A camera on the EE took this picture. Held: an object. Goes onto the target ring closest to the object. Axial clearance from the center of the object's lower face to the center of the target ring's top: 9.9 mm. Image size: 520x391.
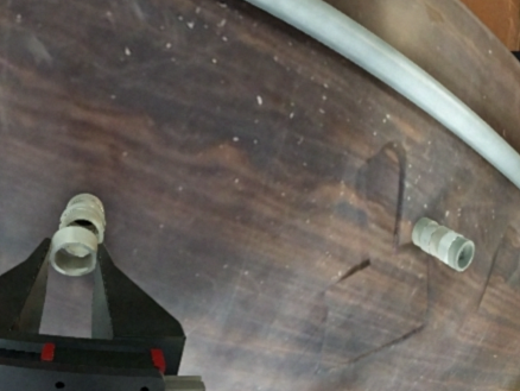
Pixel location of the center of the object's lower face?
(75, 243)
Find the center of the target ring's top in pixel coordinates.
(81, 236)
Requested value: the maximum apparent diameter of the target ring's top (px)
44 px
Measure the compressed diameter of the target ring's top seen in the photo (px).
41 px
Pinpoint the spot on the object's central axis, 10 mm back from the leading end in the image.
(73, 259)
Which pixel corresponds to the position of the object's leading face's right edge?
(98, 244)
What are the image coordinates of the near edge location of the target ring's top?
(82, 214)
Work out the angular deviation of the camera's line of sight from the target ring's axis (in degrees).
20 degrees
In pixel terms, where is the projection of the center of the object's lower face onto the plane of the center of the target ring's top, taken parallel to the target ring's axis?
(75, 236)
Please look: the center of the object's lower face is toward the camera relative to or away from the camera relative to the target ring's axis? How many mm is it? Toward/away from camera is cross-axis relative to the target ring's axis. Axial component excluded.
Away, 0.1 mm
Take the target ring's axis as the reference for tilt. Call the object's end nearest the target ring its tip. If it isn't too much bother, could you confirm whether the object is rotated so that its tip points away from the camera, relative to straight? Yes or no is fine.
No
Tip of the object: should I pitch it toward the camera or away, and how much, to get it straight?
Away, 22°
